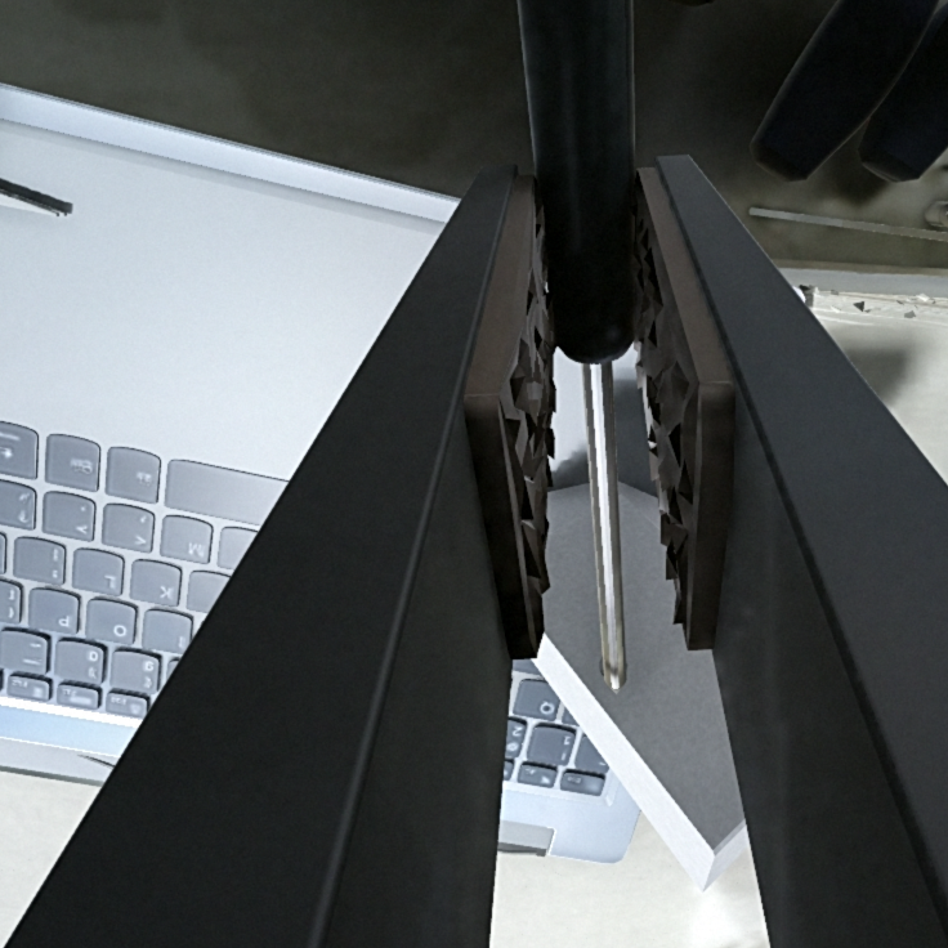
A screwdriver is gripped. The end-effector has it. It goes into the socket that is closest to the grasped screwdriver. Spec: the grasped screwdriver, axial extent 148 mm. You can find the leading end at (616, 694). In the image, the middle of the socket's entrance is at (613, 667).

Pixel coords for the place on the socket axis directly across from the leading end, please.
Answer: (614, 655)
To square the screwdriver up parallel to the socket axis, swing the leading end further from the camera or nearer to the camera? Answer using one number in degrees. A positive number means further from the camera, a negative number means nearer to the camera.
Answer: 4.7
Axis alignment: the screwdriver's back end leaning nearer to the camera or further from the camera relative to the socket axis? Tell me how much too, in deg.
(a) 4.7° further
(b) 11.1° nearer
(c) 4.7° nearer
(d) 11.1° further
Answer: a
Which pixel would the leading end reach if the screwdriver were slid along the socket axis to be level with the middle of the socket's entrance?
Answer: (615, 706)
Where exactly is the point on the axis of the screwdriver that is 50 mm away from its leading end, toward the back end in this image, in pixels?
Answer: (604, 486)
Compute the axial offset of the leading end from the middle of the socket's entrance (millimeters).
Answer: 4 mm
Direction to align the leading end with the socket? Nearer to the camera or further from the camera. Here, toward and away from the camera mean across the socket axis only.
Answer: further
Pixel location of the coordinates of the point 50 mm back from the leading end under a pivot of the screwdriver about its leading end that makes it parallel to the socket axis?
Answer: (632, 508)
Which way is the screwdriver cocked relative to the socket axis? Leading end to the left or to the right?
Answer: right
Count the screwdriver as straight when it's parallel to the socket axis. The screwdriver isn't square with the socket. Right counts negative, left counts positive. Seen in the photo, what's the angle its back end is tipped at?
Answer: 5.1°
